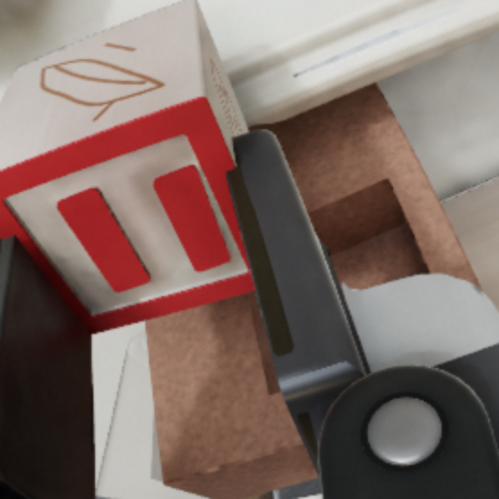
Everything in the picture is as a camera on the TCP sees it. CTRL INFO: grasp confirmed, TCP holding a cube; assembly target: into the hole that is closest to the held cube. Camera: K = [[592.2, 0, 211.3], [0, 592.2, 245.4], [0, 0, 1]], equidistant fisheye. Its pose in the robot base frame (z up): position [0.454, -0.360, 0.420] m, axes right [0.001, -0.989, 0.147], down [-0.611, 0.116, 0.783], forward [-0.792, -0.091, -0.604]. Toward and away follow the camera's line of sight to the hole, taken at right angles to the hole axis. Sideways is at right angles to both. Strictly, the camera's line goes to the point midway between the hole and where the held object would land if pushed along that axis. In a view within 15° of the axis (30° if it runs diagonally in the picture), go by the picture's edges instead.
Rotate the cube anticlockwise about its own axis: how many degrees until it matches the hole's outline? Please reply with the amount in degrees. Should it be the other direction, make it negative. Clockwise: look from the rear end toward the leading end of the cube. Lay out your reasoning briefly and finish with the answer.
Across its leading end, its midline runs from x=90, y=264 to x=268, y=209
Matched to the hole, that would run from x=89, y=265 to x=268, y=208
So it's rolled about 1° clockwise
Final answer: 1

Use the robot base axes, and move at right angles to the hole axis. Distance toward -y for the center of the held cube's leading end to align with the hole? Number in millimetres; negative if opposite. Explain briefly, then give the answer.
Move to the right ≈ 15.4 mm, along [0.44, -0.82, -0.37]
Move further from the camera ≈ -4.8 mm, along [-0.18, 0.33, -0.93]
y: 15.4 × -0.82 + -4.8 × 0.33 = -14.2 mm
Final answer: 14.2

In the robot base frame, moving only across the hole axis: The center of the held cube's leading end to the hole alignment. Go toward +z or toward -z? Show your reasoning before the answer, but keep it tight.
Move to the right ≈ 15.4 mm, along [0.44, -0.82, -0.37]
Move further from the camera ≈ -4.8 mm, along [-0.18, 0.33, -0.93]
z: 15.4 × -0.37 + -4.8 × -0.93 = -1.2 mm
Final answer: -z

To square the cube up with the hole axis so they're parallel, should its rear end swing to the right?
No

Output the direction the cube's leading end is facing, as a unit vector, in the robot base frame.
[-0.93, -0.31, 0.17]

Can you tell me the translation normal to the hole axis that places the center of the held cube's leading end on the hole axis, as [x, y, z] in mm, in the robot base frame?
[7.6, -14.2, -1.3]

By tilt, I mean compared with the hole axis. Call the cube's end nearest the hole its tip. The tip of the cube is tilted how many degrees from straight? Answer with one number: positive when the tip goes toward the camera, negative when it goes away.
+6°

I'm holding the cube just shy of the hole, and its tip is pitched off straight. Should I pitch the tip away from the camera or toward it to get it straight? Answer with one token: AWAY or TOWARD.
AWAY

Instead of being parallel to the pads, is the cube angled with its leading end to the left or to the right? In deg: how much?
Right, 2 degrees

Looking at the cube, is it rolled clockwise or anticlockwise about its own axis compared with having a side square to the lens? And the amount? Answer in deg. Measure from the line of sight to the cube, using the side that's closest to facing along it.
Clockwise, 19 degrees

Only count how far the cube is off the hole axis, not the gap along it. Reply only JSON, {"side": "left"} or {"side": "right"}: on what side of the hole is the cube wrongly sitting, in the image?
{"side": "left"}

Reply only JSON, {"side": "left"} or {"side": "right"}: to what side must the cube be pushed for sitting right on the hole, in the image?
{"side": "right"}

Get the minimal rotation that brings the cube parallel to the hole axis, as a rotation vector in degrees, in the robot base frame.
[5, -9, 10]

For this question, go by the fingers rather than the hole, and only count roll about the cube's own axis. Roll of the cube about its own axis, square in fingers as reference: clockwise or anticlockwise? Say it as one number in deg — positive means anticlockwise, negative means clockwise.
-5
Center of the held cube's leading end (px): x=175, y=237
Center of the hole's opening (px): x=333, y=281
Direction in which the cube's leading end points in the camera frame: [0.33, 0.67, 0.67]

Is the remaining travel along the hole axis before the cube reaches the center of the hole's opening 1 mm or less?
No
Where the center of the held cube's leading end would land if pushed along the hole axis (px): x=259, y=318
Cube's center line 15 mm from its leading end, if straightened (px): x=119, y=183
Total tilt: 14 degrees
